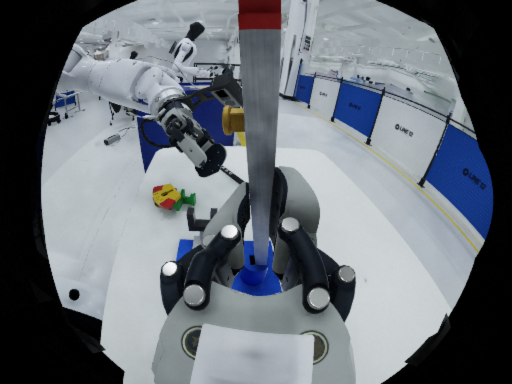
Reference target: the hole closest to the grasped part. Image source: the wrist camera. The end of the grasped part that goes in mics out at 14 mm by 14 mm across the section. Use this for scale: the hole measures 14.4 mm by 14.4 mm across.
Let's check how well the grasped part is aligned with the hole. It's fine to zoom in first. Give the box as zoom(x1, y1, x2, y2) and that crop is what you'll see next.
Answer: zoom(220, 210, 320, 310)
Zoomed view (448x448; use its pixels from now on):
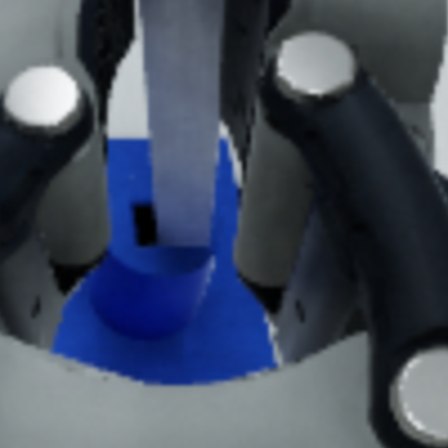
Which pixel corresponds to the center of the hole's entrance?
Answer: [160, 222]
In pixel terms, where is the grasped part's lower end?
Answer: [184, 223]
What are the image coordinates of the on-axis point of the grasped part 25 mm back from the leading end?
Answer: [184, 192]
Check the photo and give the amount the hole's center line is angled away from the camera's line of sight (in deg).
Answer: 35
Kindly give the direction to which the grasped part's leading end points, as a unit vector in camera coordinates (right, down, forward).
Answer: [0.02, 0.62, 0.78]
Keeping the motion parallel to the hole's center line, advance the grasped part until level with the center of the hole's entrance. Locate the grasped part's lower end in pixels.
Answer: [182, 231]
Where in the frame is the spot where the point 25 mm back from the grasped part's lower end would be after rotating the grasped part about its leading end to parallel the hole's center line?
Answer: [198, 169]
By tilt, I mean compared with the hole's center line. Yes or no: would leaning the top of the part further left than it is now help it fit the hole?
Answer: no
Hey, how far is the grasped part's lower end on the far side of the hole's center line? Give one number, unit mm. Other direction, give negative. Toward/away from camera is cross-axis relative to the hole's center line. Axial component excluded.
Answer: -1.3
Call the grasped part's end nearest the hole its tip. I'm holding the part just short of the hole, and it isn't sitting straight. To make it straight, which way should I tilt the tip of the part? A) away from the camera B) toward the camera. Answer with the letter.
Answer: B
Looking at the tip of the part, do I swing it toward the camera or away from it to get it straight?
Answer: Toward
